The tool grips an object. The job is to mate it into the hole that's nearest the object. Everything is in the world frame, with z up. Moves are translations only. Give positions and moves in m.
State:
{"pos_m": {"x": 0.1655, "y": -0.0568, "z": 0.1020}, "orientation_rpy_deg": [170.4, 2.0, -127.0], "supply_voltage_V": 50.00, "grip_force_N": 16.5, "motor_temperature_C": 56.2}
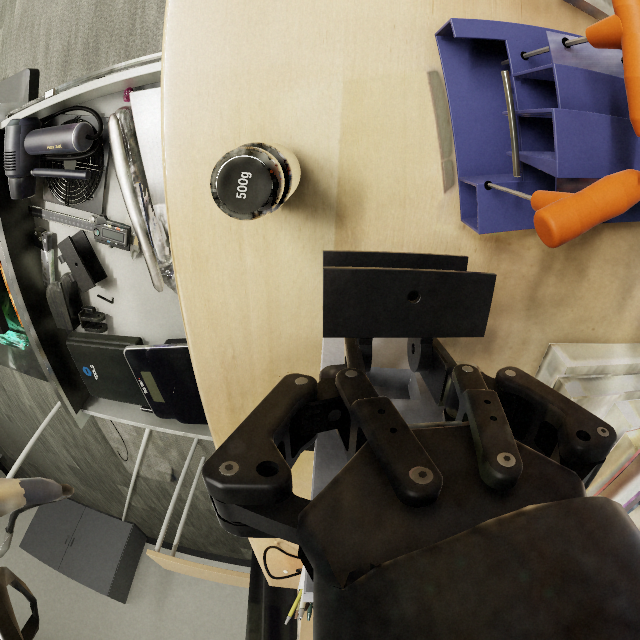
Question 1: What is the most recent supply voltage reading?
50.00 V
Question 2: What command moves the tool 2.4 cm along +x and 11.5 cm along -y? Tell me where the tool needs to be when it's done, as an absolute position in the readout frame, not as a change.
{"x": 0.1895, "y": -0.1718, "z": 0.1020}
